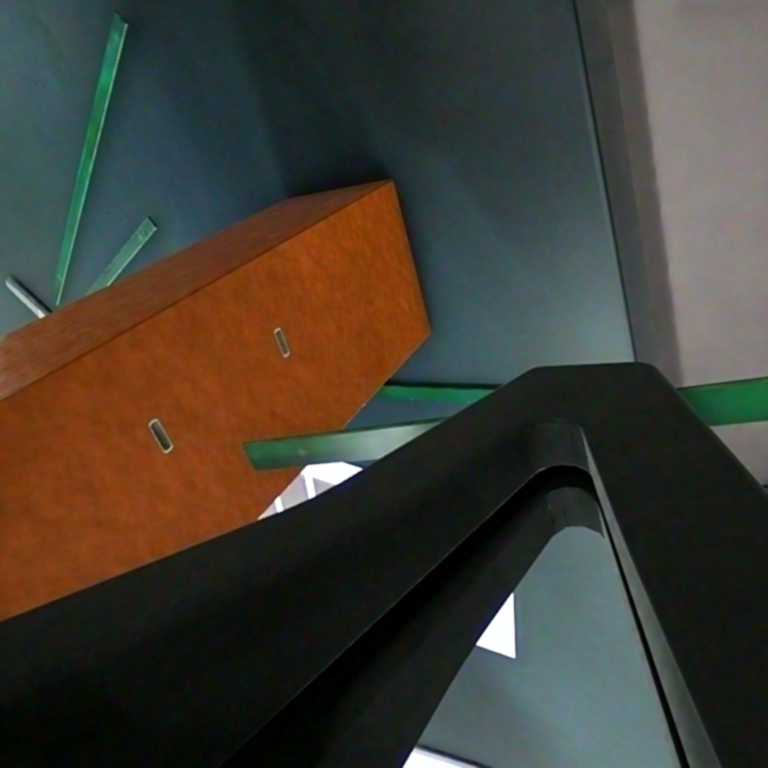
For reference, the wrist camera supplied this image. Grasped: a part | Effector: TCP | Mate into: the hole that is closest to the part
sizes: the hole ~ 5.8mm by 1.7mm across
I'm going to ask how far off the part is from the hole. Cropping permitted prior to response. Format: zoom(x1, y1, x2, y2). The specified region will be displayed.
zoom(90, 240, 450, 600)
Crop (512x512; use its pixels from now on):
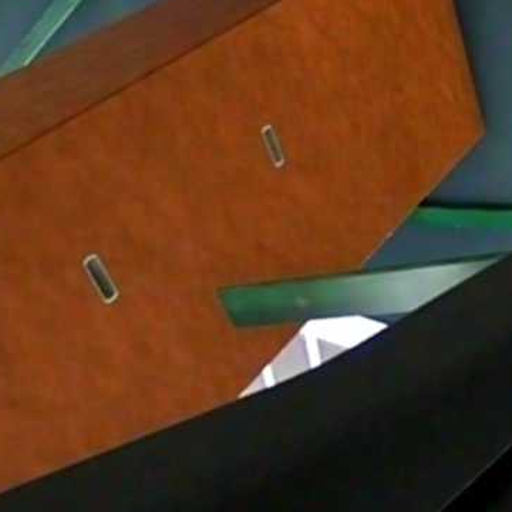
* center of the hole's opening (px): (100, 278)
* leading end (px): (227, 308)
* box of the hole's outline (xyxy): [84, 255, 116, 301]
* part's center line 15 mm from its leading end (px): (351, 294)
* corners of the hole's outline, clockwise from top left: (84, 263), (95, 255), (116, 293), (106, 301)
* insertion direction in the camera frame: [-0.83, -0.05, 0.56]
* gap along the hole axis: 22.6 mm
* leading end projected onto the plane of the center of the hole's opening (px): (99, 284)
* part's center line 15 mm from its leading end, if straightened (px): (337, 328)

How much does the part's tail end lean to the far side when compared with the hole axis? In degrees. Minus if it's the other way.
7

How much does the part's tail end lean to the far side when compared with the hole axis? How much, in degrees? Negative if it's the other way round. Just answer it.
7

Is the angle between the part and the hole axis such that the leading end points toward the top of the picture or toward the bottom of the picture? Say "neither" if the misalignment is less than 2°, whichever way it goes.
down

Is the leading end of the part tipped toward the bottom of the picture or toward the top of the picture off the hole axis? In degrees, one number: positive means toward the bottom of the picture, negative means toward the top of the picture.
13
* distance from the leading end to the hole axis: 0.7 mm
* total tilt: 15°
